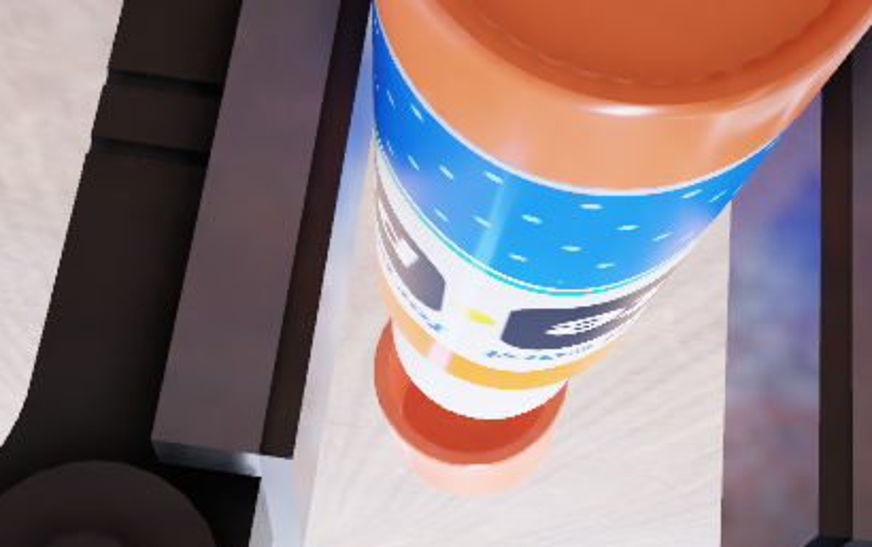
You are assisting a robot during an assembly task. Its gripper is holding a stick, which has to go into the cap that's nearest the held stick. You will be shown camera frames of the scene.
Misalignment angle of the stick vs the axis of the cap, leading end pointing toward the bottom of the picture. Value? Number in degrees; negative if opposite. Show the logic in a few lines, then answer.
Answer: Leading end at (488, 322)
50 mm back along its center line: (529, 202)
If it were straight, that would be at (488, 188)
The difference has a component of 14.0 px toward the bottom of the picture
At about 12.39 px/mm, that's 14.0 / 12.39 = 1.1 mm
Its tail end leans asin(1.1 / 50) = 1° that way, so its leading end points toward the top of the picture
=> -1
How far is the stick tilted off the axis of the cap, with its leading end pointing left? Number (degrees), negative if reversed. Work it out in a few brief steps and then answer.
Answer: Leading end at (488, 322)
50 mm back along its center line: (529, 202)
If it were straight, that would be at (488, 188)
The difference has a component of 40.6 px right
At about 12.91 px/mm, that's 40.6 / 12.91 = 3.1 mm
Its tail end leans asin(3.1 / 50) = 4° that way, so its leading end points left
=> 4
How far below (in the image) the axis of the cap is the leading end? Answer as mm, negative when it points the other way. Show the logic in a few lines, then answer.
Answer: Leading end at (488, 322), cap at (471, 369)
Gap along the axis ≈ 35.4 mm
Pushed straight in, it lands at (489, 380)
Its miss has a component of 10.6 px toward the bottom of the picture
Scale that way ≈ 7.77 px/mm
Offset = 10.6 / 7.77 = 1.4 mm
=> 1.4
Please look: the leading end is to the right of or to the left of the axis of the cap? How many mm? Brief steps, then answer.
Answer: Leading end at (488, 322), cap at (471, 369)
Gap along the axis ≈ 35.4 mm
Pushed straight in, it lands at (489, 380)
Its miss has a component of 17.8 px right
Scale that way ≈ 7.84 px/mm
Offset = 17.8 / 7.84 = 2.3 mm
=> right, 2.3 mm
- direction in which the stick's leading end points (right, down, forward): [-0.03, 0.26, 0.96]
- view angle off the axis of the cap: 10 degrees
